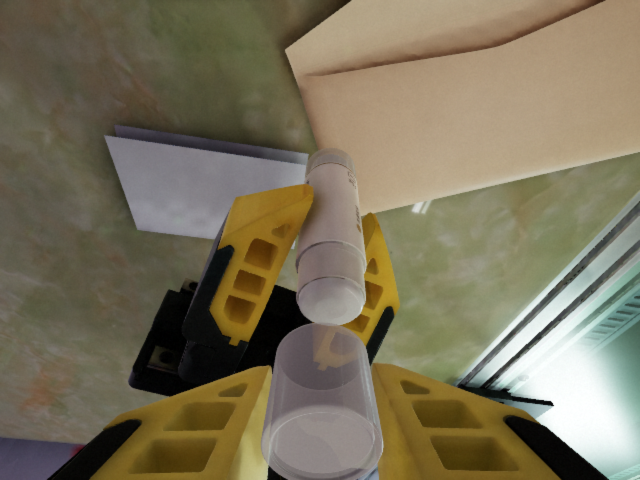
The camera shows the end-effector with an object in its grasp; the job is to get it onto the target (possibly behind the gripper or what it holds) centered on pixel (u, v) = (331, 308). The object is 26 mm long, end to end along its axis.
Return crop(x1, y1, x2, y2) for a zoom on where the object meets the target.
crop(160, 170, 470, 480)
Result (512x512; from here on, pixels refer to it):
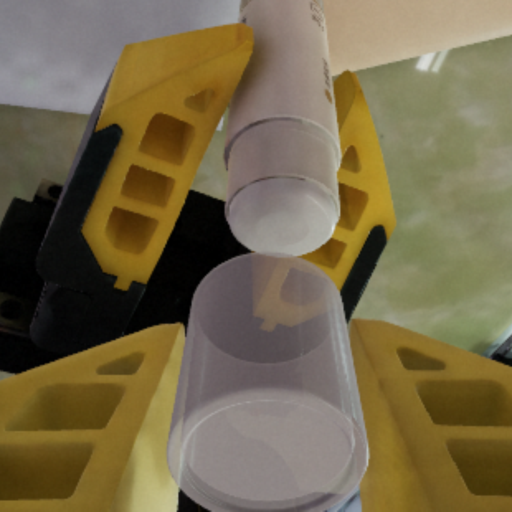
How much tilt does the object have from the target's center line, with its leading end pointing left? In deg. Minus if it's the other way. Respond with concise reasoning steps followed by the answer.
Leading end at [267, 311]
20 mm back along its center line: [267, 418]
If it were straight, that would be at [267, 439]
The difference has a component of 0.9 px right
At about 7.2 px/mm, that's 0.9 / 7.2 = 0.1 mm
Its back end leans asin(0.1 / 20) = 0° that way
So: 0
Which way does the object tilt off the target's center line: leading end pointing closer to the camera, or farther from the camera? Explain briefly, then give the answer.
If it were straight, the object would be seen about 59° from end-on
It's seen about 43° from end-on
Its back end leans 59 - 43 = 16° closer to the camera, so its leading end points farther from the camera
So: Farther
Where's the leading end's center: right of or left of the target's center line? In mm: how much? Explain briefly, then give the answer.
Leading end at [267, 311], target at [283, 229]
Gap along the axis ≈ 16.9 mm
Pushed straight on, it lands at [266, 231]
Its miss has a component of 16.7 px left
Scale that way ≈ 5.26 px/mm
Offset = 16.7 / 5.26 = 3.2 mm
So: 3.2 mm left
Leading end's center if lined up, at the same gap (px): [285, 309]
